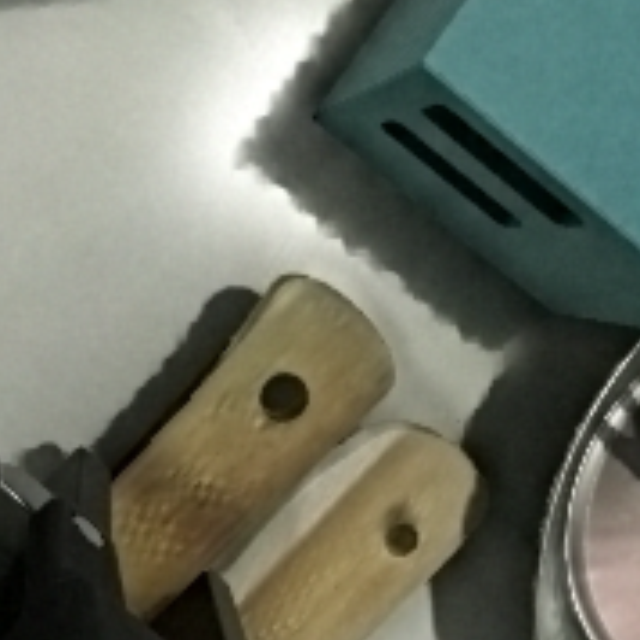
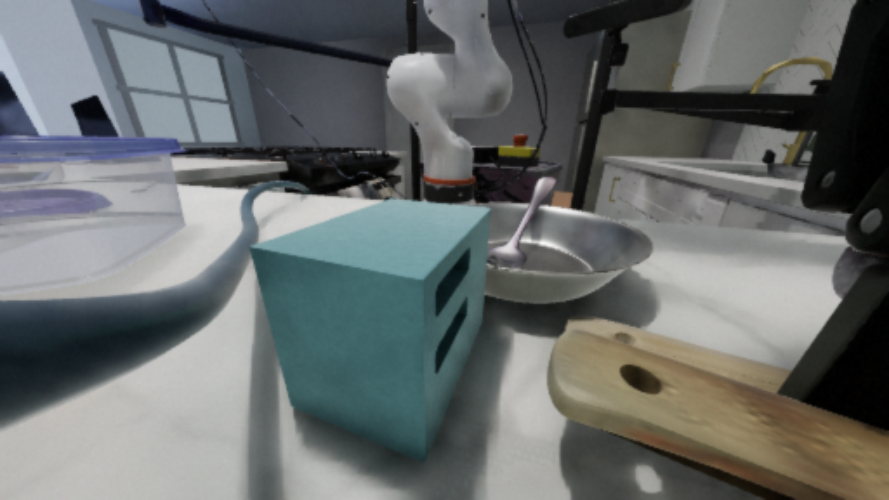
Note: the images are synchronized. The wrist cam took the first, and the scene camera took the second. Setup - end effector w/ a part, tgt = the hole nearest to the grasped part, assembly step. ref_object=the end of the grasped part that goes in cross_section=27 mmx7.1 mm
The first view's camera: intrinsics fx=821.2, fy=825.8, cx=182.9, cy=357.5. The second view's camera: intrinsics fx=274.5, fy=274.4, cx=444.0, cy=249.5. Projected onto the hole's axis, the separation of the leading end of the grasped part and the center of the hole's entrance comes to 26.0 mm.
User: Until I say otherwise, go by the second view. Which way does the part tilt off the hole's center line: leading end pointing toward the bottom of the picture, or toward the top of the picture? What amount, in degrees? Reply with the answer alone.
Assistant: 7° up
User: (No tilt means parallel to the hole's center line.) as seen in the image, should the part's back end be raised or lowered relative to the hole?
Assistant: it should be raised.
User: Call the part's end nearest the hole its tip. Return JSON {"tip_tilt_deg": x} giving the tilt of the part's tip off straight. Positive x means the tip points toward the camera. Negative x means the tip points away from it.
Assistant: {"tip_tilt_deg": -4}
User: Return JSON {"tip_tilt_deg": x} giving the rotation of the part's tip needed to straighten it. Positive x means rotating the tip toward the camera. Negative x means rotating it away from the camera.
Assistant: {"tip_tilt_deg": 4}
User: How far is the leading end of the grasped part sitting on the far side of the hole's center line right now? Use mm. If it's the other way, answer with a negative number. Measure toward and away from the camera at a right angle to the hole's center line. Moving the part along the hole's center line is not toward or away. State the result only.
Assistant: 2.5
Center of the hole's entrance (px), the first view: (451, 175)
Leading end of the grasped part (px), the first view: (358, 309)
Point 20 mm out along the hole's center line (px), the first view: (378, 276)
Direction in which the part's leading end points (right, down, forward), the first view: [0.69, -0.72, -0.08]
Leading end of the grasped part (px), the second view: (549, 358)
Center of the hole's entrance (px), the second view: (453, 330)
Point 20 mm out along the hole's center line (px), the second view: (526, 347)
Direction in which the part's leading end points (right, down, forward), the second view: [-0.88, -0.23, 0.41]
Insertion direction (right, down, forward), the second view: [-0.94, -0.14, 0.32]
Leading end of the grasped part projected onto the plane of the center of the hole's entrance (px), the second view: (454, 334)
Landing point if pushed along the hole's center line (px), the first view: (450, 181)
